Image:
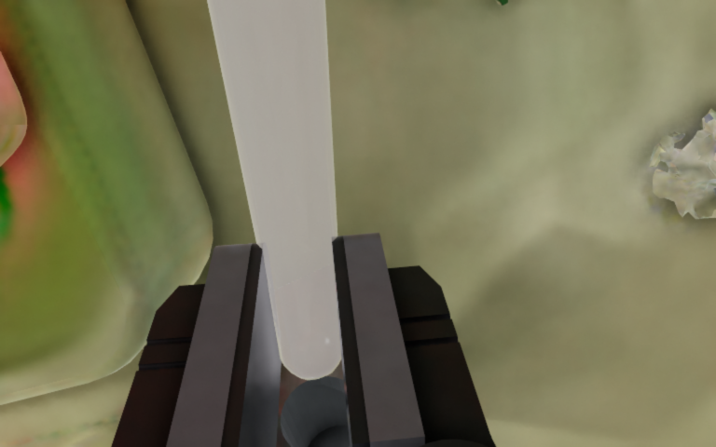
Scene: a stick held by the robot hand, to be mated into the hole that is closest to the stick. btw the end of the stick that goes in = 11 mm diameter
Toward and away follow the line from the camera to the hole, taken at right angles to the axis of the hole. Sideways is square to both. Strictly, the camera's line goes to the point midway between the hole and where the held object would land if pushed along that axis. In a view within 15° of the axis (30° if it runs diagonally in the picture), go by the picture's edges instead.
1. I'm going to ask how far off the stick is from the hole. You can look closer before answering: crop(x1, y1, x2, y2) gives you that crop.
crop(160, 110, 490, 440)
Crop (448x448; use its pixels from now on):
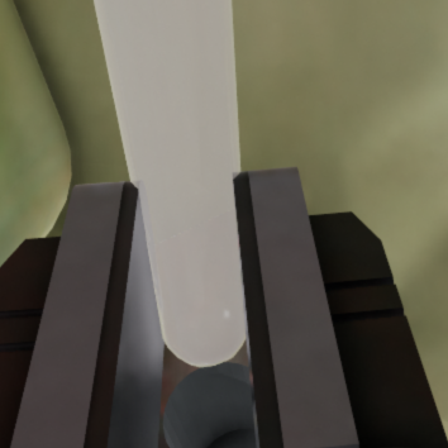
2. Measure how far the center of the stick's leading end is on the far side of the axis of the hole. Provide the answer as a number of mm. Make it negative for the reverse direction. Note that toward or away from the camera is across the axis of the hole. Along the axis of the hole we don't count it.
4.1
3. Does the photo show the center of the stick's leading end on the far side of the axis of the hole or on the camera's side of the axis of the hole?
Far side
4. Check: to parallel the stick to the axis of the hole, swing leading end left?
No
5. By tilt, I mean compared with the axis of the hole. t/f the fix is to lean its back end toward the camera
true
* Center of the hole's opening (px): (219, 415)
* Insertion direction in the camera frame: [0.12, 0.66, 0.74]
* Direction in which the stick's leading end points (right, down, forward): [0.07, 0.89, 0.45]
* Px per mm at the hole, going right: 8.6
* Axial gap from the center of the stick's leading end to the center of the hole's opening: 6.5 mm
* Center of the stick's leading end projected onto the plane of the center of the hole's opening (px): (219, 381)
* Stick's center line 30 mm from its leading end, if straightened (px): (151, 193)
